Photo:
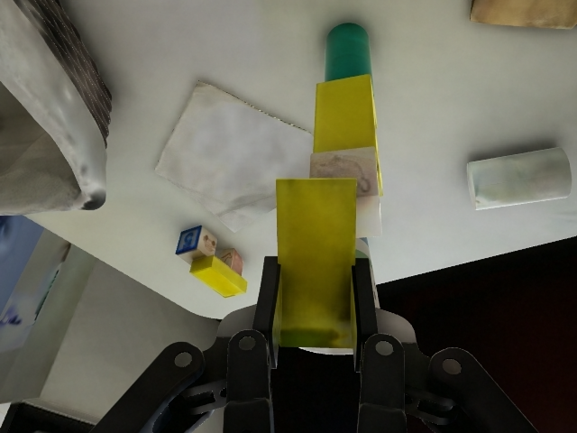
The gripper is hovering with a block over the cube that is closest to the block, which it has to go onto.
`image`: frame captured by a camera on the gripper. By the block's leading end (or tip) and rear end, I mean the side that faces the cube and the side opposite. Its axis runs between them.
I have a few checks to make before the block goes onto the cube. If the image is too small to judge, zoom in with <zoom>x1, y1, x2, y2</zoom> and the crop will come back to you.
<zoom>230, 140, 440, 350</zoom>
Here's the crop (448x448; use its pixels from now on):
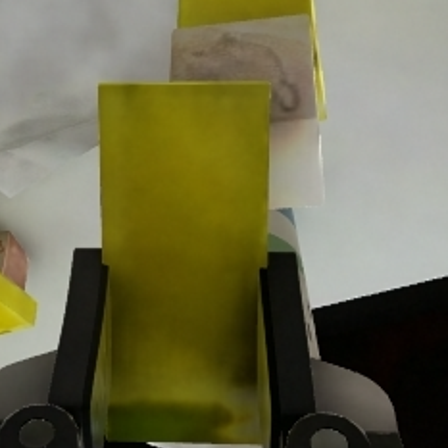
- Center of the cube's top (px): (249, 170)
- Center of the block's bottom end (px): (185, 215)
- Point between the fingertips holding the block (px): (185, 282)
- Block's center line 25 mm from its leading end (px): (183, 313)
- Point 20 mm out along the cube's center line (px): (250, 256)
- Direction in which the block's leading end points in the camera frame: [0.07, -0.61, 0.79]
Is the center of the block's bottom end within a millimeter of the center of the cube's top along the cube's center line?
No
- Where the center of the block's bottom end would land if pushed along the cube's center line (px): (187, 163)
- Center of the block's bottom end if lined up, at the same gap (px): (250, 223)
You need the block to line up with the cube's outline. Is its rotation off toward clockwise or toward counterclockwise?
It's off toward clockwise.
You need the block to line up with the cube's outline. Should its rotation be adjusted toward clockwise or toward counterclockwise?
It should be adjusted toward counterclockwise.
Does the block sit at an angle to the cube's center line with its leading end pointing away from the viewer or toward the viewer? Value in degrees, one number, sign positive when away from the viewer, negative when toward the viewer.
14.2
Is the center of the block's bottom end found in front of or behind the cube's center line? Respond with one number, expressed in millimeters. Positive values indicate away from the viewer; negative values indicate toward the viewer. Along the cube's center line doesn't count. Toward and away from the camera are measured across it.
-2.3
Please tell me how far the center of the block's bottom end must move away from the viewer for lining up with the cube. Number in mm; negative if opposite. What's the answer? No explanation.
2.3
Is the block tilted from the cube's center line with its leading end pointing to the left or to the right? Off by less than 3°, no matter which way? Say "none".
none
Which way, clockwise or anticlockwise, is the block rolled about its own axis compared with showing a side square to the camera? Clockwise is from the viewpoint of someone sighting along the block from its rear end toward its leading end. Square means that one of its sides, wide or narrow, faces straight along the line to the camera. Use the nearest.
Anticlockwise
